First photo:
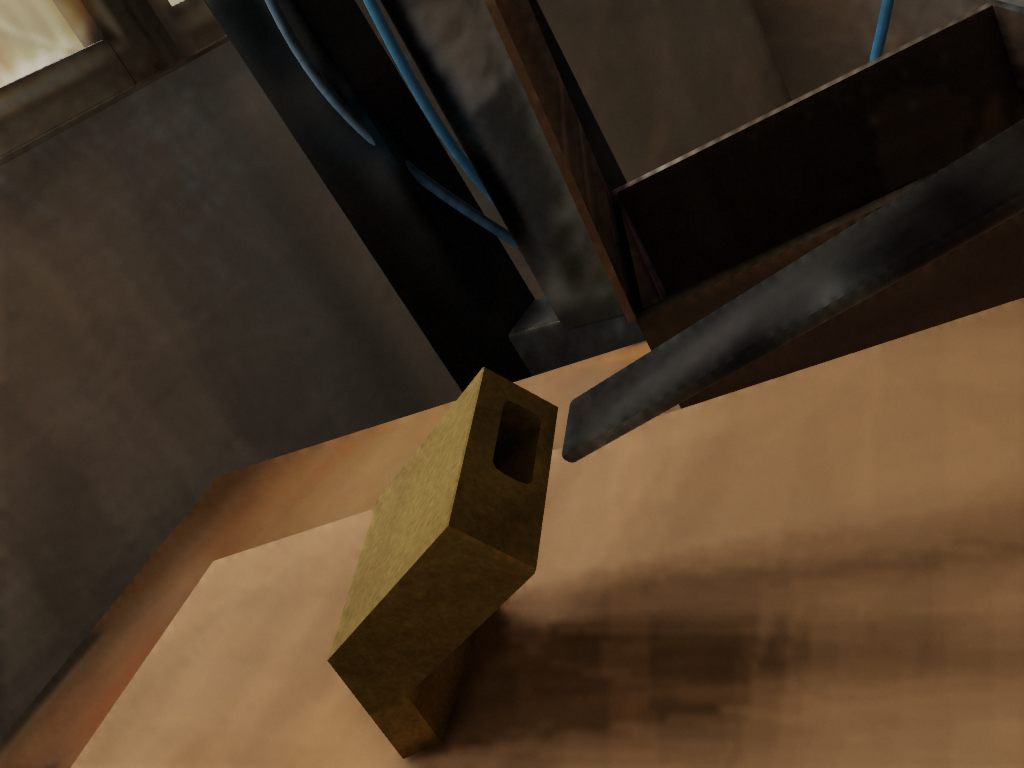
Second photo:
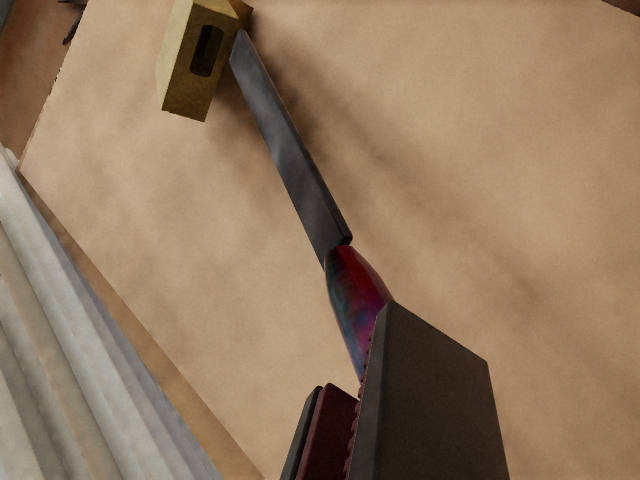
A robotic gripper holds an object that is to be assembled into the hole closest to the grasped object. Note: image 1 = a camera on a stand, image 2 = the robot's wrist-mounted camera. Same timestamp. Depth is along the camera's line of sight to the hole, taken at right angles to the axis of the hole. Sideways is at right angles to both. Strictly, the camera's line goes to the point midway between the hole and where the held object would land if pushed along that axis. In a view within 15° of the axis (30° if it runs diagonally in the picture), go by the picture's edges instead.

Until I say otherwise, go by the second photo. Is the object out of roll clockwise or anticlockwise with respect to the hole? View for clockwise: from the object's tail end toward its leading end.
anticlockwise

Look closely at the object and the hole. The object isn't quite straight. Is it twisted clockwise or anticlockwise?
anticlockwise

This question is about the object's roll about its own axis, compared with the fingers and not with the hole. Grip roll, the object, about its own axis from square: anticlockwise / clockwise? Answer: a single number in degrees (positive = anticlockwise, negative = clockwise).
12

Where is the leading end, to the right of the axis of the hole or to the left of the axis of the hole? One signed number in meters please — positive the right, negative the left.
0.0101

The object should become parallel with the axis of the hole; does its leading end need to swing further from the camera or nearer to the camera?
further
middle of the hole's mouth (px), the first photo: (517, 441)
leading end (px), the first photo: (569, 432)
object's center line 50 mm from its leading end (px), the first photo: (795, 298)
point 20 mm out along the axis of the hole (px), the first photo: (582, 368)
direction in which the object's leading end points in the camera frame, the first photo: [-0.61, 0.42, 0.67]
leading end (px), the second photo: (236, 46)
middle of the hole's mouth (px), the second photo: (206, 51)
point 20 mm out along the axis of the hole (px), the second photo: (213, 70)
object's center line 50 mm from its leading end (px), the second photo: (278, 130)
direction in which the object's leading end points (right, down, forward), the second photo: [-0.33, -0.69, 0.65]
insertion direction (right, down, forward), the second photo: [-0.26, -0.53, 0.81]
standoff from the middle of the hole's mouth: 0.0026 m
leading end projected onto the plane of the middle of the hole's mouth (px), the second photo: (235, 44)
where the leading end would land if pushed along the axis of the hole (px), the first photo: (562, 441)

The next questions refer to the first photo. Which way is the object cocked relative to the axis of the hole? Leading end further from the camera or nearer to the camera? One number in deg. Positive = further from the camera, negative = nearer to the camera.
6
